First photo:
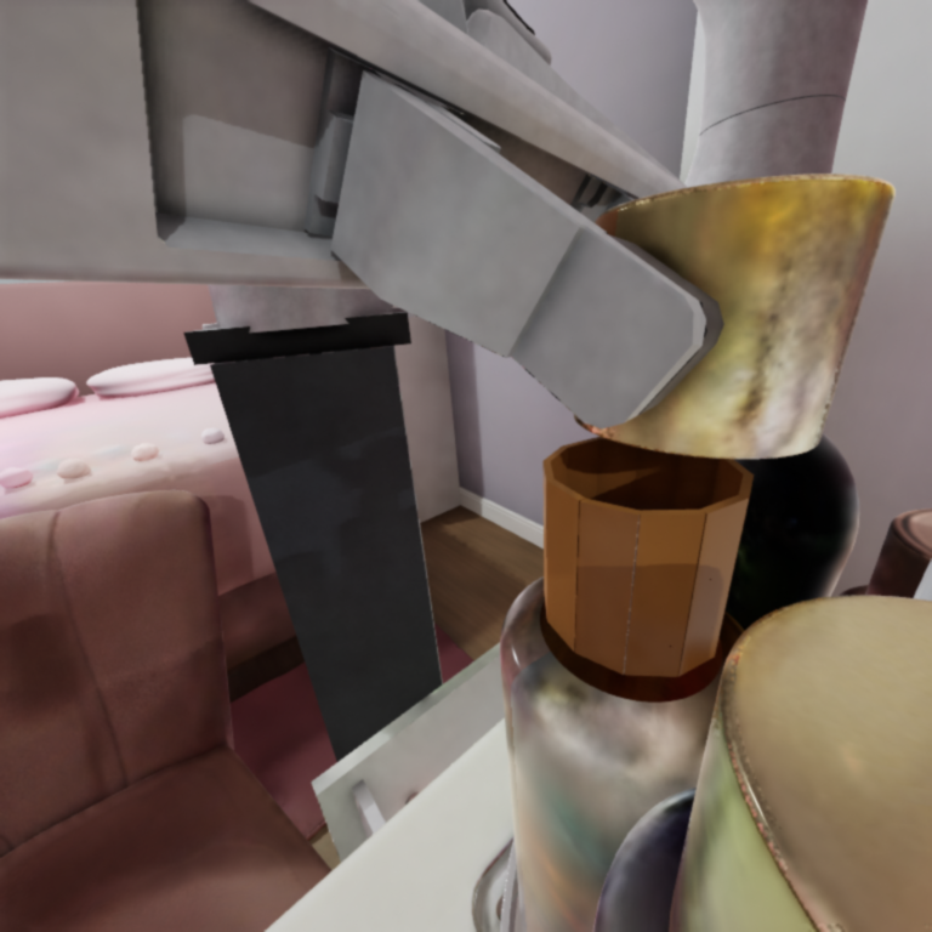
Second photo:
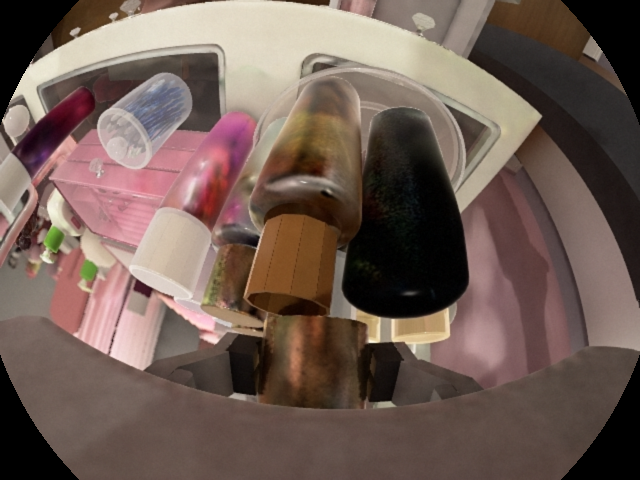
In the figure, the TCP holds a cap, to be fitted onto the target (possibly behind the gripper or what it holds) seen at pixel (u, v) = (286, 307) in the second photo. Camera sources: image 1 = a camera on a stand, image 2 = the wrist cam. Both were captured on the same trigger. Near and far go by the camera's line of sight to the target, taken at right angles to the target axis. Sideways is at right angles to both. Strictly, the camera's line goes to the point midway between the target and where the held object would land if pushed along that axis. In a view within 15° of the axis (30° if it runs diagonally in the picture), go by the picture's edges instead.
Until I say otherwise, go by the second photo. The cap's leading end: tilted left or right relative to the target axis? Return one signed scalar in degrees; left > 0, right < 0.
3
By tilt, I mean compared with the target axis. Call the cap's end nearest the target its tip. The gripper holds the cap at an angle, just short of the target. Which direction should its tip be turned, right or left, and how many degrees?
Right, 3 degrees
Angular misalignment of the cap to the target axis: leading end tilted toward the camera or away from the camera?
toward
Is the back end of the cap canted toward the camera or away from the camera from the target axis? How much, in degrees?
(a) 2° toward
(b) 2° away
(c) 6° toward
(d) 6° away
b
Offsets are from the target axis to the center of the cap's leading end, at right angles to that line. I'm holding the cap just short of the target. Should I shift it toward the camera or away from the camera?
I should shift it toward the camera.
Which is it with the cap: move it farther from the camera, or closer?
Move it closer to the camera, 2.2 mm.
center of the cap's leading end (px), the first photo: [682, 422]
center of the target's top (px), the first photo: [639, 466]
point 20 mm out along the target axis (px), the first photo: [650, 351]
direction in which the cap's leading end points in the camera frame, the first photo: [0.02, 0.93, 0.37]
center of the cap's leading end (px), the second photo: [316, 326]
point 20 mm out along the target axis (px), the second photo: [278, 358]
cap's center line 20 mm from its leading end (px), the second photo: [313, 377]
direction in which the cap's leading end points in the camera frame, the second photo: [0.05, -0.86, 0.52]
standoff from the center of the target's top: 5.2 mm
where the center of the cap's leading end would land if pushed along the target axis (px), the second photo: [318, 313]
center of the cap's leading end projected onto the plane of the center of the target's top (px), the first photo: [678, 448]
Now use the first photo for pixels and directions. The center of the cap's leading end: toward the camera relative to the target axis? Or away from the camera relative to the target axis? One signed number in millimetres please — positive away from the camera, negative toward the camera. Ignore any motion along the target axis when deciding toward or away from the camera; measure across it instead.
10.9
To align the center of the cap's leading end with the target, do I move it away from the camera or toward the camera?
toward
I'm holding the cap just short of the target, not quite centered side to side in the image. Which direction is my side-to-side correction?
Leftward.
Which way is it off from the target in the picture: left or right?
Right
